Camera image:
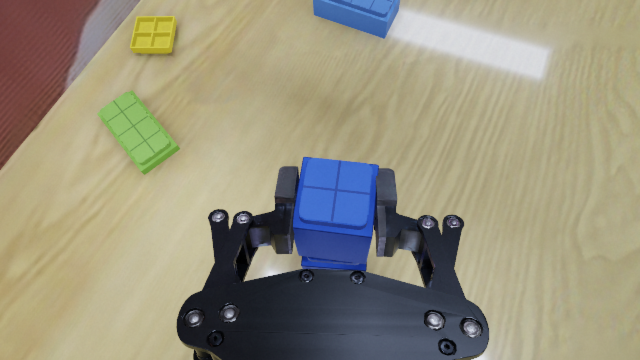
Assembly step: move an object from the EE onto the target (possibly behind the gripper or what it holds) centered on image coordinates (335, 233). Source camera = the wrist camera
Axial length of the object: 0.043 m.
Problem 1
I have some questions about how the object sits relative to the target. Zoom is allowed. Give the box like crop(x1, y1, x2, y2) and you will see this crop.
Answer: crop(270, 170, 390, 290)
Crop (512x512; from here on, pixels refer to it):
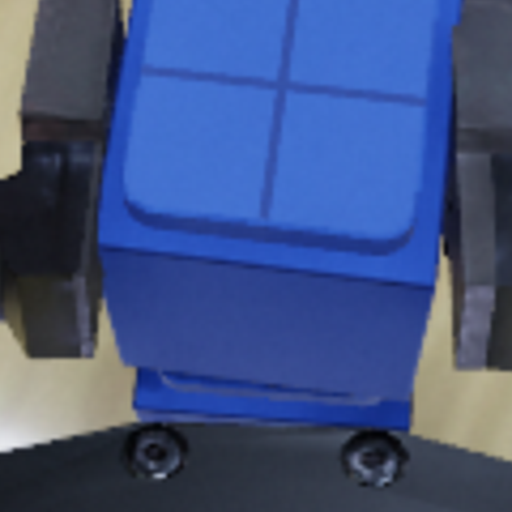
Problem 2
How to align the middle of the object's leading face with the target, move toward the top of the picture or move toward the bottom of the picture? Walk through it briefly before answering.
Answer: Bottom at (282,245), target at (281,272)
Gap along the axis ≈ 3.0 mm
Pushed straight on, it lands at (282,252)
Its miss has a component of 19.8 px toward the top of the picture
Scale that way ≈ 8.66 px/mm
Offset = 19.8 / 8.66 = 2.3 mm
Answer: Down
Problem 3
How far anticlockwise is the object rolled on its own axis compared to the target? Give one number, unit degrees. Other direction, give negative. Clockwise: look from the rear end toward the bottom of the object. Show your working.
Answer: Across its bottom, its midline runs from (141,228) to (424,263)
Matched to the target, that would run from (141,235) to (424,256)
So it's rolled about 3° clockwise
Answer: -3
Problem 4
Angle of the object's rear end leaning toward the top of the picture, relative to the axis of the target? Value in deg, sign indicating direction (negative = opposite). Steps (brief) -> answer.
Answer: Bottom at (282,245)
30 mm back along its center line: (282,141)
If it were straight, that would be at (281,162)
The difference has a component of 21.3 px toward the top of the picture
At about 9.88 px/mm, that's 21.3 / 9.88 = 2.2 mm
Its rear end leans asin(2.2 / 30) = 4° that way, so its bottom points toward the bottom of the picture
Answer: 4
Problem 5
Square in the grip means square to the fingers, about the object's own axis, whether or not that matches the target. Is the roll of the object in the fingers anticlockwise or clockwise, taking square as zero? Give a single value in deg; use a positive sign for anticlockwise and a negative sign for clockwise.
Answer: -6
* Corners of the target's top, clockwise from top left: (173,150), (406,167), (395,401), (150,382)
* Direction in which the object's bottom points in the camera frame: [0.03, 0.43, 0.90]
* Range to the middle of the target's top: 20.9 cm
